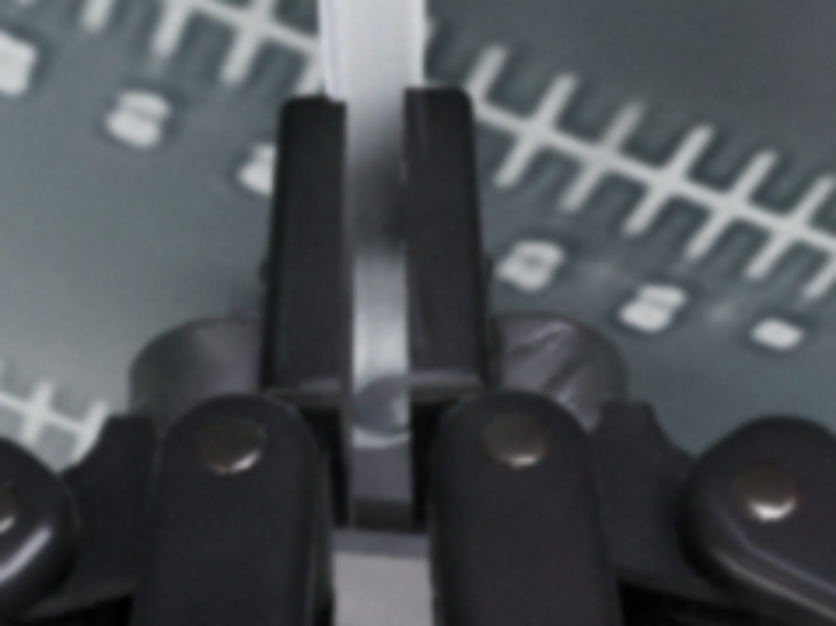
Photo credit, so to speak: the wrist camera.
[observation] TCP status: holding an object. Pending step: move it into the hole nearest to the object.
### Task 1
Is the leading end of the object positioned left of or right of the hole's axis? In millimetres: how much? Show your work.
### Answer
Leading end at x=384, y=432, hole at x=399, y=517
Gap along the axis ≈ 21.9 mm
Pushed straight in, it lands at x=390, y=531
Its miss has a component of 10.5 px left
Scale that way ≈ 7.43 px/mm
Offset = 10.5 / 7.43 = 1.4 mm
Answer: 1.4 mm left
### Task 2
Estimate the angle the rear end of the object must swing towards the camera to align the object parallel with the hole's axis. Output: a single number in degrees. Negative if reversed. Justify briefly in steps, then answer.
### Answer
If it were straight, the object would be seen about 38° from end-on
It's seen about 37° from end-on
Its rear end leans 38 - 37 = 1° closer to the camera, so its leading end points farther from the camera
Answer: -1
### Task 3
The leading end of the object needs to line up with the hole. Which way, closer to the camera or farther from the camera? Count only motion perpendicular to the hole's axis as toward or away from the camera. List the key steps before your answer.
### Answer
Leading end at x=384, y=432, hole at x=399, y=517
Gap along the axis ≈ 21.9 mm
Pushed straight in, it lands at x=390, y=531
Its miss has a component of 14.0 px closer to the camera
Scale that way ≈ 5.96 px/mm
Offset = 14.0 / 5.96 = 2.3 mm
Answer: farther
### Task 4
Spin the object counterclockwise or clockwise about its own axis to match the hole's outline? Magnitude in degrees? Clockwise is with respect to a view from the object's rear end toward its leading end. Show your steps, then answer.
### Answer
Across its leading end, its midline runs from x=348, y=439 to x=419, y=425
Matched to the hole, that would run from x=348, y=429 to x=420, y=435
So it's rolled about 21° counterclockwise
Answer: 21 degrees clockwise
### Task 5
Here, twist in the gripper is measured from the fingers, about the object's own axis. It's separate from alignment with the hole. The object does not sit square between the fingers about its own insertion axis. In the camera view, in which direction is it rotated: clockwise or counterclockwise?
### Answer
Counterclockwise
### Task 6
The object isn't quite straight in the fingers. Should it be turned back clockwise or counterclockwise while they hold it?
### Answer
It should be turned back clockwise, 14 degrees.
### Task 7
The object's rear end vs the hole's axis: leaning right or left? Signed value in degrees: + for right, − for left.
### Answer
1
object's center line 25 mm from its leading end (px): x=379, y=297
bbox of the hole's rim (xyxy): [333, 495, 465, 538]
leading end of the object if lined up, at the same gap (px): x=394, y=417
